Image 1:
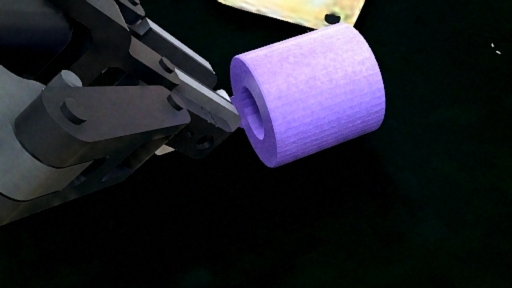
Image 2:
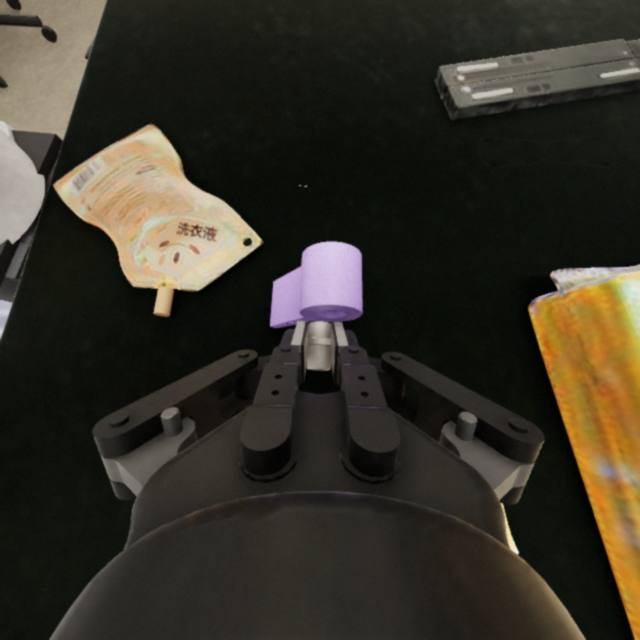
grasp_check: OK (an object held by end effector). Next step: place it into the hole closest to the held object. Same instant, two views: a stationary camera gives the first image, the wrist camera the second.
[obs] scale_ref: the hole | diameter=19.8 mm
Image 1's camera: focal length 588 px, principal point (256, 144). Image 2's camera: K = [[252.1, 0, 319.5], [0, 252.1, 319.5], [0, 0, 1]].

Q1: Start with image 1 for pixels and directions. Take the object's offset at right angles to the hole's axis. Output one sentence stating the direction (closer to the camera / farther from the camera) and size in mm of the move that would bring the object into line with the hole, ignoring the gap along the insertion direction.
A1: Move it 5.7 mm closer to the camera.
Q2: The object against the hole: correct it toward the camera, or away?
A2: toward the camera
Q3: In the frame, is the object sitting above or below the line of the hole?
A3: Above
